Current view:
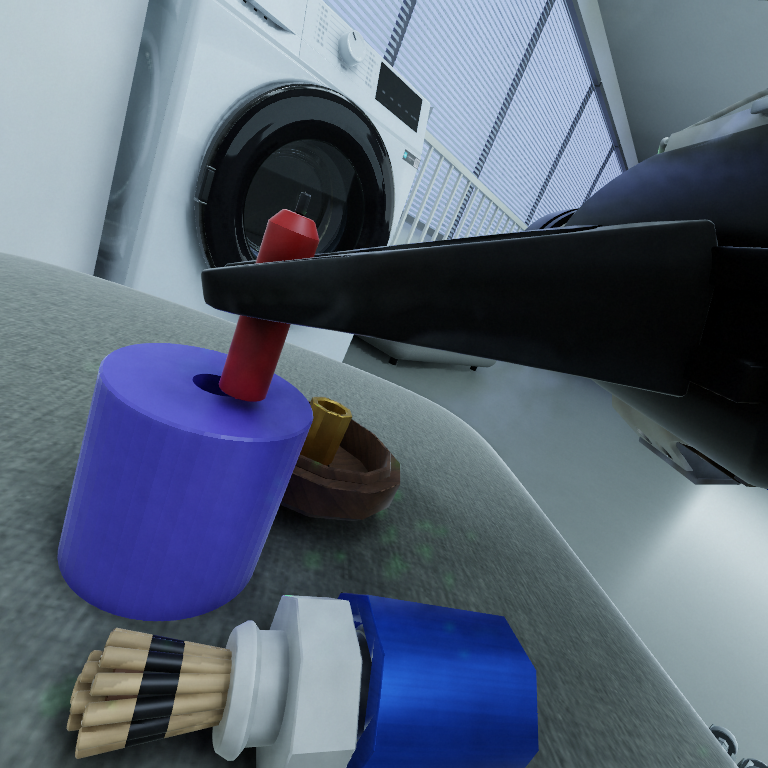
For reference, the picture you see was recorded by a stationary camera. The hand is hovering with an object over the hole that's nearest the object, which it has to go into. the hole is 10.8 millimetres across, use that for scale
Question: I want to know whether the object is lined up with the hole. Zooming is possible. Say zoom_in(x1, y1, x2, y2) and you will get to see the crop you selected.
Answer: zoom_in(110, 170, 420, 480)
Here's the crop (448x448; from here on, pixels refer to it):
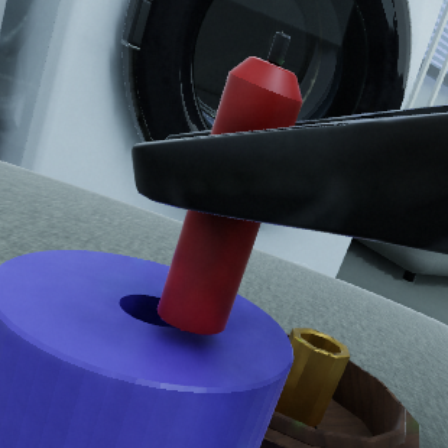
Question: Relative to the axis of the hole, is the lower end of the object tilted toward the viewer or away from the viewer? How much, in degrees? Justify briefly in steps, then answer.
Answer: If it were straight, the object would be seen about 67° from end-on
It's seen about 66° from end-on
Its top leans 67 - 66 = 1° toward the viewer, so its lower end points away from the viewer
So: 1 degree away
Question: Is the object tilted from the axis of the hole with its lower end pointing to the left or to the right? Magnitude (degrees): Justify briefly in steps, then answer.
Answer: Lower end at (191, 319)
30 mm back along its center line: (254, 123)
If it were straight, that would be at (256, 124)
The difference has a component of 2.0 px to the left
At about 7.77 px/mm, that's 2.0 / 7.77 = 0.3 mm
Its top leans asin(0.3 / 30) = 1° that way, so its lower end points to the right
So: 1 degree right
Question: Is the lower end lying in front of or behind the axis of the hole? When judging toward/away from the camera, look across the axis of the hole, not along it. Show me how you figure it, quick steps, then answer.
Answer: Lower end at (191, 319), hole at (156, 310)
Gap along the axis ≈ 2.4 mm
Pushed straight in, it lands at (186, 333)
Its miss has a component of 13.9 px toward the viewer
Scale that way ≈ 2.65 px/mm
Offset = 13.9 / 2.65 = 5.2 mm
So: in front
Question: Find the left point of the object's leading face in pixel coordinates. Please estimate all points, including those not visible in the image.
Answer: (156, 309)
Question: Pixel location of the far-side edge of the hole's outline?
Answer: (161, 298)
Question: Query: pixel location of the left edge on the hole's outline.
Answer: (119, 300)
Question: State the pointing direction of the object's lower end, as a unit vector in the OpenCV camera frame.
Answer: [-0.38, 0.88, 0.28]
